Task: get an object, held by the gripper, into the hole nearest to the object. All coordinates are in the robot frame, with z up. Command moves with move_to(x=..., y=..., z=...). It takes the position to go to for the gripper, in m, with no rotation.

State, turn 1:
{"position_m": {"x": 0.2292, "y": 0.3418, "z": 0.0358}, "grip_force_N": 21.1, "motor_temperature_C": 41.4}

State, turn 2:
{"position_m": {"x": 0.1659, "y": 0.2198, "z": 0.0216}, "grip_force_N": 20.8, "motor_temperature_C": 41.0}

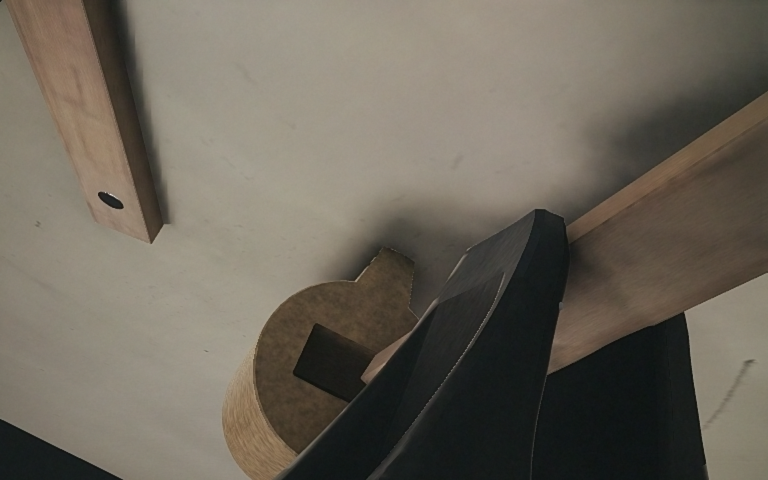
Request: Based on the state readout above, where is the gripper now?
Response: {"x": 0.1659, "y": 0.2198, "z": 0.0216}
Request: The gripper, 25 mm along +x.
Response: move_to(x=0.1909, y=0.2198, z=0.0216)
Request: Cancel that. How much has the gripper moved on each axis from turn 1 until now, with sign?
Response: {"x": -0.0633, "y": -0.1220, "z": -0.0142}
